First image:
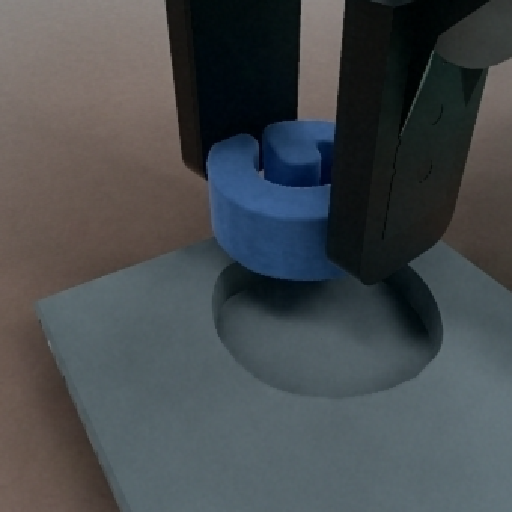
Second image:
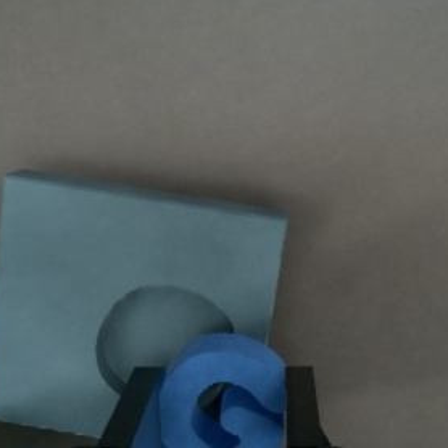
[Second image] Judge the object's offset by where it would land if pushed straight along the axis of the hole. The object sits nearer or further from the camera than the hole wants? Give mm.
Further, 4.6 mm.
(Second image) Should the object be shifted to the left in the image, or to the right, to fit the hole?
It should be shifted to the left.
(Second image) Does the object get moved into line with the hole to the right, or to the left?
left
